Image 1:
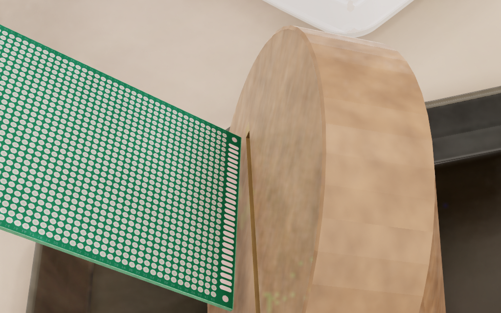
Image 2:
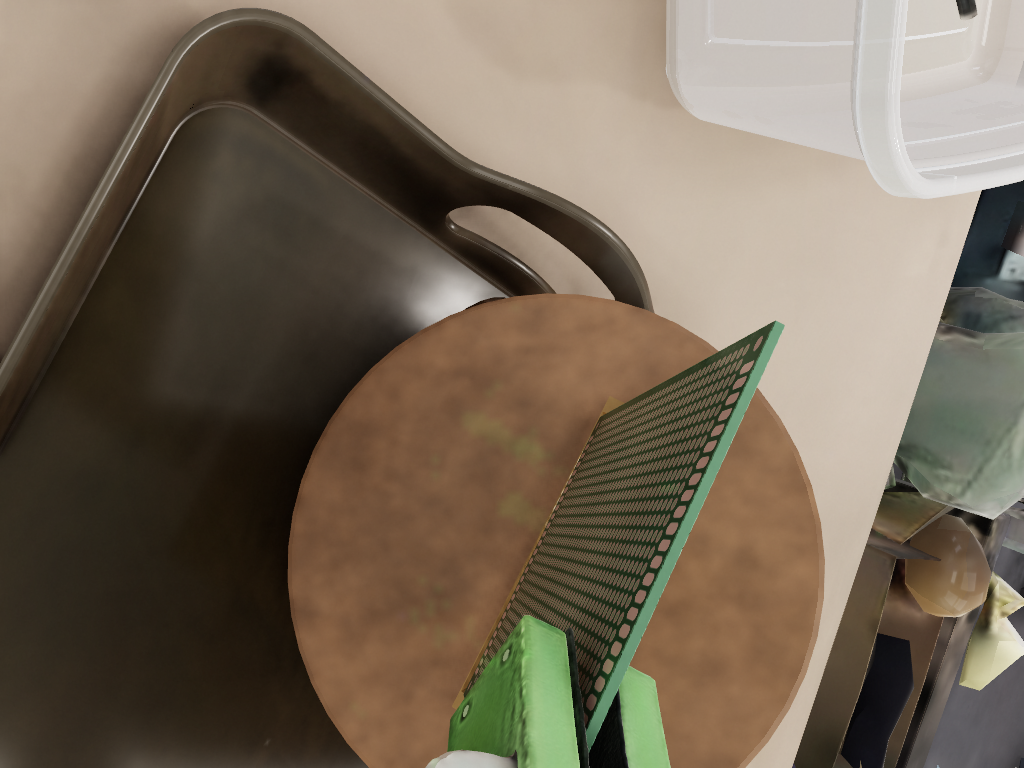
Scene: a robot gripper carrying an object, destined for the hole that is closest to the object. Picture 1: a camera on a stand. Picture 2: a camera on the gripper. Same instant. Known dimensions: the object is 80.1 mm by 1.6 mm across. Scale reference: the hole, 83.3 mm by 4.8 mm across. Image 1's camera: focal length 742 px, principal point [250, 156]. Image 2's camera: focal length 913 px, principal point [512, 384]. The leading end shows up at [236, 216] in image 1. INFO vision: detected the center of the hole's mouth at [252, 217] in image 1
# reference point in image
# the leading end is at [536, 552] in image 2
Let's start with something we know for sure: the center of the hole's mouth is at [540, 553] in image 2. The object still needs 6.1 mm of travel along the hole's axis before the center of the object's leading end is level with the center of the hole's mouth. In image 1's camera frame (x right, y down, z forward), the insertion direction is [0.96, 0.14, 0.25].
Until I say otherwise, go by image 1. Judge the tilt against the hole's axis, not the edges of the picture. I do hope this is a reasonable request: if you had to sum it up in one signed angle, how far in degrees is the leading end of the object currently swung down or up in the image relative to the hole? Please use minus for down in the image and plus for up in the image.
-14°
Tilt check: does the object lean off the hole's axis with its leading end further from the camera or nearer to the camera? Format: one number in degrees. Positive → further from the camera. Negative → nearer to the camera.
11
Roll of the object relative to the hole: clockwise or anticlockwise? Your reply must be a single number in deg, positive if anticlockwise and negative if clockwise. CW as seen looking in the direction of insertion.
1
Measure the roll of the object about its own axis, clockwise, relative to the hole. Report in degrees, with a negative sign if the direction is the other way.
-1
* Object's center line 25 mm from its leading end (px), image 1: [178, 192]
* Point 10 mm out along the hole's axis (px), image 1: [226, 214]
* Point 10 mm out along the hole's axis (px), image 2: [534, 552]
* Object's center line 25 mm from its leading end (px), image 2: [550, 556]
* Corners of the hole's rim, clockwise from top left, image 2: [602, 411], [618, 419], [476, 700], [460, 691]
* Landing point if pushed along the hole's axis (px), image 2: [540, 553]
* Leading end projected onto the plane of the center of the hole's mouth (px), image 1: [252, 218]
